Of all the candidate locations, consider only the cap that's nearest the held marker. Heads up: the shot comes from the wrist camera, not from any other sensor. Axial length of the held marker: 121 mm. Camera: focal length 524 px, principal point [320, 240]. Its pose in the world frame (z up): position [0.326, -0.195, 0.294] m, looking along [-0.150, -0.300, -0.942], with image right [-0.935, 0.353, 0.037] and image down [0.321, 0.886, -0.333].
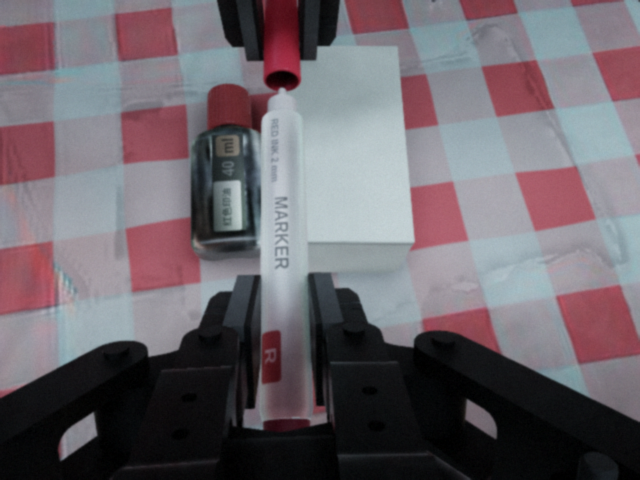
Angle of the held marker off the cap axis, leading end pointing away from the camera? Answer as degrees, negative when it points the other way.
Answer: 5
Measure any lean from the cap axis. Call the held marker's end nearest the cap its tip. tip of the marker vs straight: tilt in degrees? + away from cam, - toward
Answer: +5°
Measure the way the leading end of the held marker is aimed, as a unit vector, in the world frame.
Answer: [-0.32, -0.94, -0.08]
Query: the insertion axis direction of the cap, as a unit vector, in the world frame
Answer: [-0.32, -0.95, 0.00]
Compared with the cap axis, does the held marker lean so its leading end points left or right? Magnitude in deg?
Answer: 0°
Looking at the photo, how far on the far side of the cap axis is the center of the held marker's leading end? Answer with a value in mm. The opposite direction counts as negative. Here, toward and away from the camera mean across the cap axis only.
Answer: -2
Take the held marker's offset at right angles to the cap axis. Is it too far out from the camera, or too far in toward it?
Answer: Too far in toward the camera, 2 mm.
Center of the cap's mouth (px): [282, 81]
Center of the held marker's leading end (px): [282, 88]
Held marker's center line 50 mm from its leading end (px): [283, 211]
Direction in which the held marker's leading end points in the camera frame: [-0.04, -0.91, 0.41]
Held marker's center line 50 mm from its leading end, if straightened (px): [283, 216]
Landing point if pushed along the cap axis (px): [282, 77]
